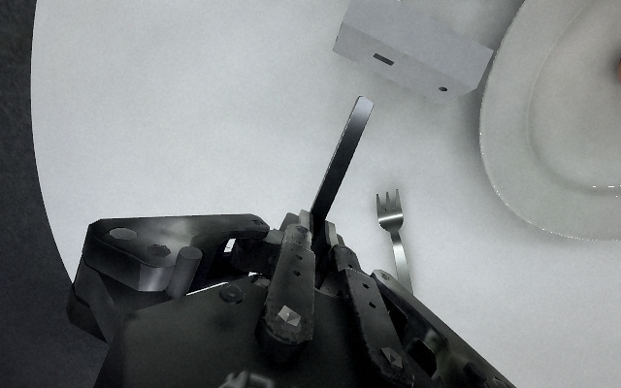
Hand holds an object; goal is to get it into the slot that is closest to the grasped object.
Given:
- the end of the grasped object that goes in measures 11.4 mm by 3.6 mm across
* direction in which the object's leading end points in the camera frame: [0.40, -0.92, 0.00]
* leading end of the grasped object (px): [366, 99]
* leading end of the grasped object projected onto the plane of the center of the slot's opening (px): [384, 56]
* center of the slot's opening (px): [383, 59]
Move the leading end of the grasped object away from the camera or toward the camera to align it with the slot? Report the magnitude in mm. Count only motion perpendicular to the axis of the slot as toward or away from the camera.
away, 4 mm
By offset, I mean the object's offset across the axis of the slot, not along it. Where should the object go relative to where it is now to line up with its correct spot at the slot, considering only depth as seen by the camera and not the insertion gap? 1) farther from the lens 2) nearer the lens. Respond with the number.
1
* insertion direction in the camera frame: [0.39, -0.92, -0.05]
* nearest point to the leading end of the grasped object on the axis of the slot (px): [365, 101]
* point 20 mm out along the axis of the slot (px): [370, 90]
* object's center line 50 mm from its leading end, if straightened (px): [333, 175]
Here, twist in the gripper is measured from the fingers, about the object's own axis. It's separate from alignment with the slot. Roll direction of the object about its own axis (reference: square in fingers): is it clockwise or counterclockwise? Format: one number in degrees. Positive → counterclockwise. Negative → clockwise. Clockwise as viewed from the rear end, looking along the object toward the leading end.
-11
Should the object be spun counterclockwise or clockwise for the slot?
Counterclockwise
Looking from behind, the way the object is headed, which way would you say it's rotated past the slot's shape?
Clockwise.
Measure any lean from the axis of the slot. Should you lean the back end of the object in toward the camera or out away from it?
away
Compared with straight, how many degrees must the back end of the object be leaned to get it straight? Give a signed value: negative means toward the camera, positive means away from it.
+3°
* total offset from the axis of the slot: 4 mm
